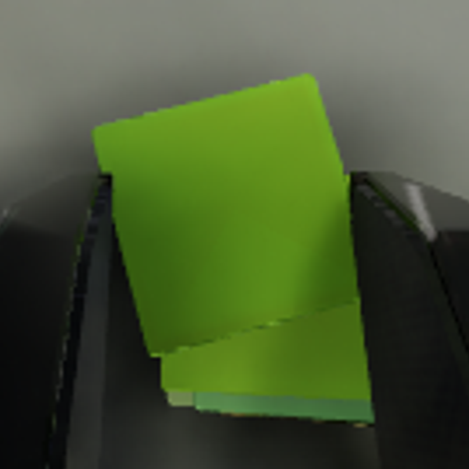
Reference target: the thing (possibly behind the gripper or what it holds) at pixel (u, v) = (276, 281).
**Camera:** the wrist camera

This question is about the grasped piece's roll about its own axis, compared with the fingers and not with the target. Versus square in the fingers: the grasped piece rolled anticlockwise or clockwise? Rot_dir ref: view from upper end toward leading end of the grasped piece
anticlockwise

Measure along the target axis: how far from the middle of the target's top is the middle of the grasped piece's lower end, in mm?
Can't tell exactly from nearly end-on: roughly 1 to 14 mm. A side view would settle it.

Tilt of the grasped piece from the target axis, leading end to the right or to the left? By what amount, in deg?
Hard to tell from this view: somewhere between 19° left and 12° right. A closer look or another angle would help.

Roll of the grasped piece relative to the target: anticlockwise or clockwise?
anticlockwise

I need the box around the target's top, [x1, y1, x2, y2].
[159, 169, 391, 402]

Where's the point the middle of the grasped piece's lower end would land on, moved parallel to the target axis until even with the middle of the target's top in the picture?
(234, 224)

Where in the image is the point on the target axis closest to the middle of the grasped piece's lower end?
(276, 274)

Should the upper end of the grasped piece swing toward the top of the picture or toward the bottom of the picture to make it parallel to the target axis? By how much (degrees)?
Unclear from this view: probably between 23° up and 8° down. I'd look again from closer, or from another side.

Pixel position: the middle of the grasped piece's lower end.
(232, 214)

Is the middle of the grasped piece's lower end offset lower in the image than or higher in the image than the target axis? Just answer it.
higher

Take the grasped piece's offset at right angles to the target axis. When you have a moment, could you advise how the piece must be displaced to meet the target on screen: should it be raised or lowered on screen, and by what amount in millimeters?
Lowered, 7 mm
